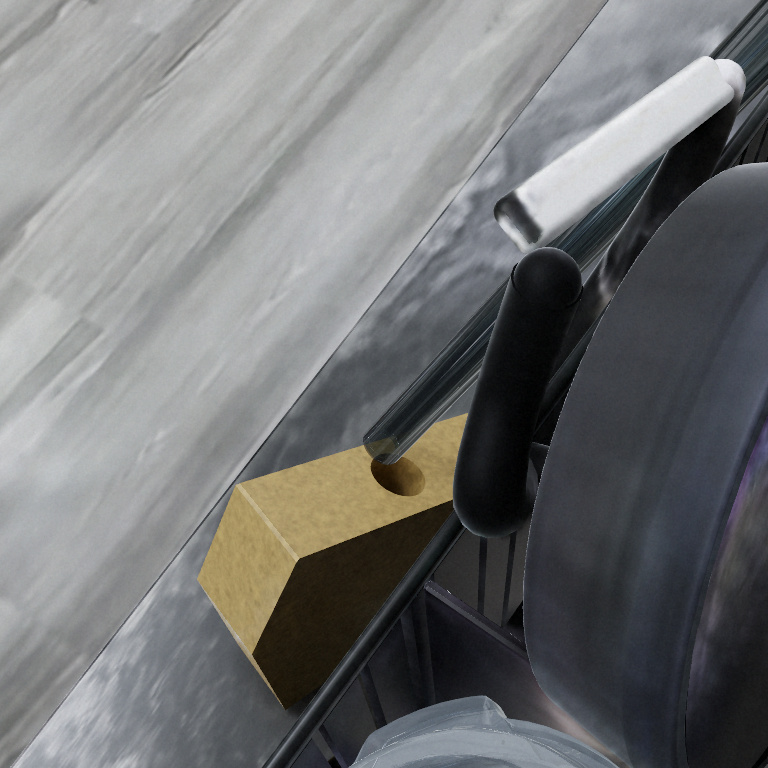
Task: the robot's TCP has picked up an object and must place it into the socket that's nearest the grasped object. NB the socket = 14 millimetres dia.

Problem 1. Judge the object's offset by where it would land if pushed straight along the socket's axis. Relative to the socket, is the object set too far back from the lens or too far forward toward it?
Too far back from the lens, 3 mm.

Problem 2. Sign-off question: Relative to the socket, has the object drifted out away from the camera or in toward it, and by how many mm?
Out away from the camera, 3 mm

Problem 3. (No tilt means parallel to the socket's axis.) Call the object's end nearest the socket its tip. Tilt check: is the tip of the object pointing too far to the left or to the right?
left

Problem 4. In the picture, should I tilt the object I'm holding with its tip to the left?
No

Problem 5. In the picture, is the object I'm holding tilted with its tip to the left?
Yes

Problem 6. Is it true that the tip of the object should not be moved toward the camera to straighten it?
No

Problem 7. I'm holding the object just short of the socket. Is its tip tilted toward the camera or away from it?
Away from the camera.

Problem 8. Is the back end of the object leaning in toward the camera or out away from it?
toward

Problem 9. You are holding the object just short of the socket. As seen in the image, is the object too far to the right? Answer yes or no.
No

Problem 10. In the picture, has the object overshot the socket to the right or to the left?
It has overshot to the left.
